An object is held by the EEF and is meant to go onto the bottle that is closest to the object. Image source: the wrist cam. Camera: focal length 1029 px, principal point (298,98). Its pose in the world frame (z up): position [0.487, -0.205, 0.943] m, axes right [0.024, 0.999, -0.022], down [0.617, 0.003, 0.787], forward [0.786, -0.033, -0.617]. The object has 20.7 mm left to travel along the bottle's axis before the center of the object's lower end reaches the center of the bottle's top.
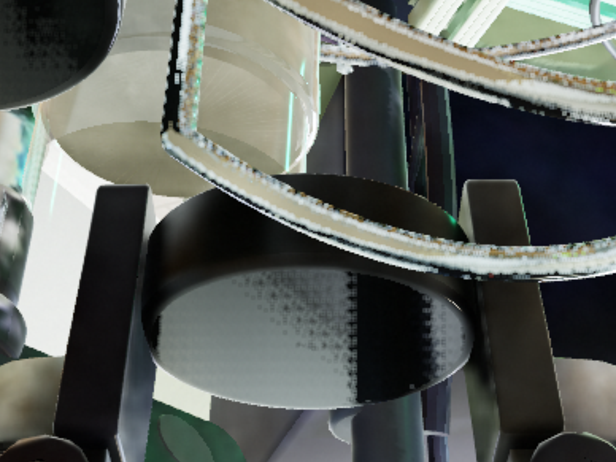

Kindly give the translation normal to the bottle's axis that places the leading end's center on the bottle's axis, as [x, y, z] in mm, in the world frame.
[-2.4, -20.5, 0.0]

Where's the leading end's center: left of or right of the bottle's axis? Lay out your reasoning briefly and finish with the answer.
Leading end at (308,263), bottle at (174,132)
Gap along the axis ≈ 20.7 mm
Pushed straight on, it lands at (310,142)
Its miss has a component of 137.0 px right
Scale that way ≈ 6.64 px/mm
Offset = 137.0 / 6.64 = 20.6 mm
Final answer: Right

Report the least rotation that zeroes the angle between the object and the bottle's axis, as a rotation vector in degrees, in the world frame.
[1, 0, 0]

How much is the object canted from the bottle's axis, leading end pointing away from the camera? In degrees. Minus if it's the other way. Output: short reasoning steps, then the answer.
If it were straight, the object would be seen about 61° from end-on
It's seen about 61° from end-on
Its rear end leans 61 - 61 = 0°
Final answer: 0

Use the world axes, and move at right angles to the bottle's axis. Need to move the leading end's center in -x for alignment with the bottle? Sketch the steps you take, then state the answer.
Move right ≈ -20.6 mm, along [0.11, 0.99, 0.00]
Move away from the camera ≈ -0.2 mm, along [0.99, -0.11, 0.00]
x: -20.6 × 0.11 + -0.2 × 0.99 = -2.5 mm
Final answer: Yes

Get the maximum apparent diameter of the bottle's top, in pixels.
254 px

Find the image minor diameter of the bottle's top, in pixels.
147 px

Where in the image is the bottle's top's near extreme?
(172,50)

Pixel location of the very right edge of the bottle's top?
(299,140)

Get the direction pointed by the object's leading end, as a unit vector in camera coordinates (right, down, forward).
[0.01, -0.78, 0.62]
